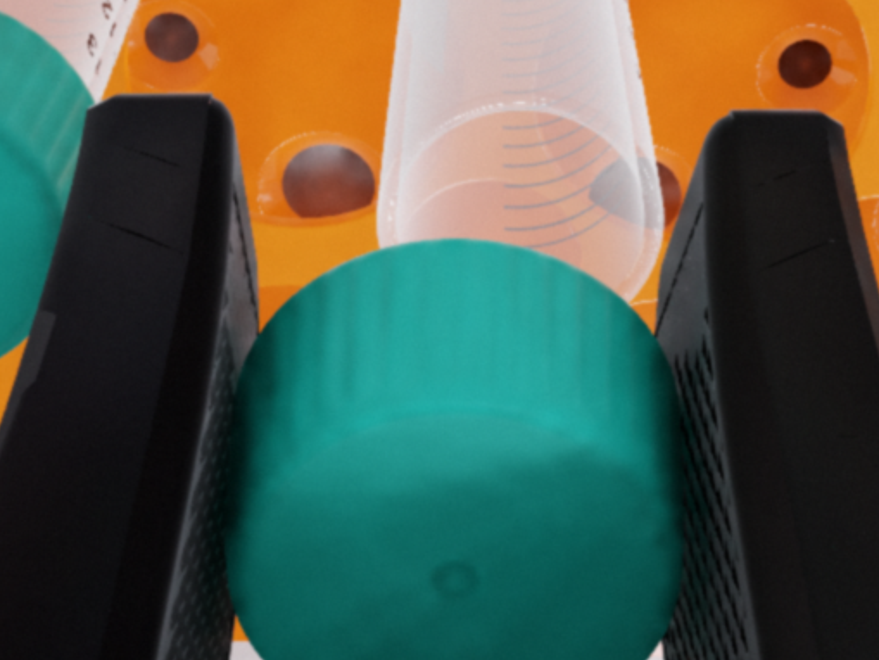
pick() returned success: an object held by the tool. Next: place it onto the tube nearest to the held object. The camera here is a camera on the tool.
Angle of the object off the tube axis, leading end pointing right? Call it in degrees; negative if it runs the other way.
0
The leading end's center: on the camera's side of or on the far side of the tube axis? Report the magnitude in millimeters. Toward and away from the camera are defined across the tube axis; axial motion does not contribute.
Camera's side, 0.4 mm
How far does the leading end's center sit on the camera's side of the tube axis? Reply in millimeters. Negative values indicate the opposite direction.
0.4
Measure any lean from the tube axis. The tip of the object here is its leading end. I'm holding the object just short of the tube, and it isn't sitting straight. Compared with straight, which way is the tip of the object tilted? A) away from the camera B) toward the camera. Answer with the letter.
B
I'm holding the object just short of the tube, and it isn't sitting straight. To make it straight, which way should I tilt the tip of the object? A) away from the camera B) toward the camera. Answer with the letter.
A
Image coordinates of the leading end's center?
x=456, y=424
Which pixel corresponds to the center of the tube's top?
x=520, y=223
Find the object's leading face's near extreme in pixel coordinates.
x=454, y=234
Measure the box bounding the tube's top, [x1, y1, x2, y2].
[375, 94, 661, 347]
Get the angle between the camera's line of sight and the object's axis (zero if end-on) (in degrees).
37°
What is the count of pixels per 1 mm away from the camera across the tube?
15.4
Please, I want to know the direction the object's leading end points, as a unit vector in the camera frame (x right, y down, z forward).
[0.00, -0.48, 0.88]
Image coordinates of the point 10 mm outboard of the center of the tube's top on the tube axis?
x=523, y=313
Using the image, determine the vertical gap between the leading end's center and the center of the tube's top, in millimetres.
21.1 mm
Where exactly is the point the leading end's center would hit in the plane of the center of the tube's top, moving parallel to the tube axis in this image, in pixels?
x=461, y=217
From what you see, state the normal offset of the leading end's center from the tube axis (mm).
3.4 mm
